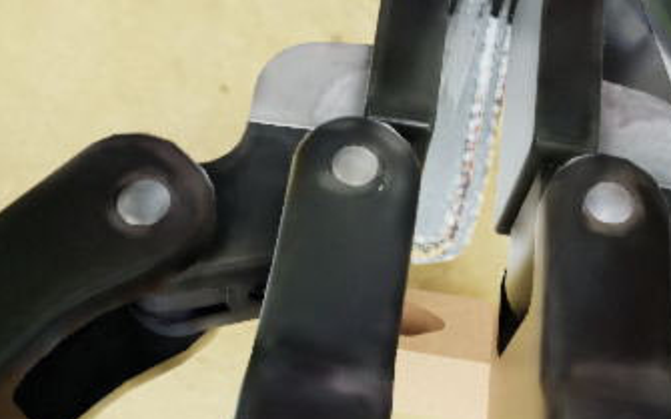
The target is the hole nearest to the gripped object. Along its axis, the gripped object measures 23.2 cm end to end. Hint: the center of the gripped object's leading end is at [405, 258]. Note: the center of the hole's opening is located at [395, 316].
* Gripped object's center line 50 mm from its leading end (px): [457, 68]
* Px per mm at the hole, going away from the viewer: 4.0
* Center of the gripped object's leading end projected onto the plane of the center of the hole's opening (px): [382, 342]

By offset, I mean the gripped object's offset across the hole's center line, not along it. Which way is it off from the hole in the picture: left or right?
Left

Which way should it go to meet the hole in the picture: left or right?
Right

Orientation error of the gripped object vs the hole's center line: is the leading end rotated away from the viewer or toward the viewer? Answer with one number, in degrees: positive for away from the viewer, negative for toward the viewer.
0.3

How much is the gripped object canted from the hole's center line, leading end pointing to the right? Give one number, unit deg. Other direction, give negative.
0.0

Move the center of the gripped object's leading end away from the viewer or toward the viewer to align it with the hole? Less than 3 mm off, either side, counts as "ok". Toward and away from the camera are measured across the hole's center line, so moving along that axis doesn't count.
Away
